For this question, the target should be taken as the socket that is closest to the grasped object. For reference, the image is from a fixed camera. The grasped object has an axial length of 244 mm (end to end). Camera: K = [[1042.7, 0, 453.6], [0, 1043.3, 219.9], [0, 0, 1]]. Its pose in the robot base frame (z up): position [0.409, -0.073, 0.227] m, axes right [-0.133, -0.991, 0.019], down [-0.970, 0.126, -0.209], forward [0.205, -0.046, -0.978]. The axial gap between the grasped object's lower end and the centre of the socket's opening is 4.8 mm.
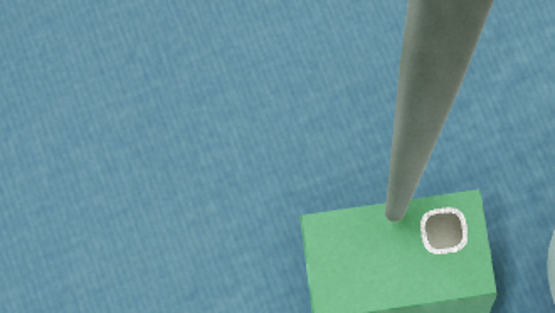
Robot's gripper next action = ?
Swing the grasped object's top 5 deg to the left and 3 deg toward the top of the picture, pivoting on its bottom. Move the grasped object 8 mm to the right and 2 mm toward the bottom of the picture. Then guide it straight in.
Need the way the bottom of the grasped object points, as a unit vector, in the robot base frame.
[0.06, 0.07, -1.00]
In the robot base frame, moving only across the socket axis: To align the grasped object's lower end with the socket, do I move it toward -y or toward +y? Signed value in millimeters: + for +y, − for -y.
-8
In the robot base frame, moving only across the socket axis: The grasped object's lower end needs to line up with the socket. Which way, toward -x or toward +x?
-x
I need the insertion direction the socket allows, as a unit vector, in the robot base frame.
[0.00, 0.00, -1.00]
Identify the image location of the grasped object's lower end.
(394, 212)
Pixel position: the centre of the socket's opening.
(444, 230)
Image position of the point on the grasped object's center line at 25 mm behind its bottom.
(402, 183)
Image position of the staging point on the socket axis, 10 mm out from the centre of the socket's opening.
(444, 218)
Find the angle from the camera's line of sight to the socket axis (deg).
12 deg
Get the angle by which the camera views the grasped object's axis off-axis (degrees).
10 deg
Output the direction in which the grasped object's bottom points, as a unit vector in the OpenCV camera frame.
[-0.10, 0.16, 0.98]
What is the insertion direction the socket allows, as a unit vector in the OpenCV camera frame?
[-0.02, 0.21, 0.98]
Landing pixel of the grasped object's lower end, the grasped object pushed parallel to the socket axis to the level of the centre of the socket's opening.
(395, 218)
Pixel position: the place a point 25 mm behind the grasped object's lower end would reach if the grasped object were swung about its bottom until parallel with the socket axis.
(388, 175)
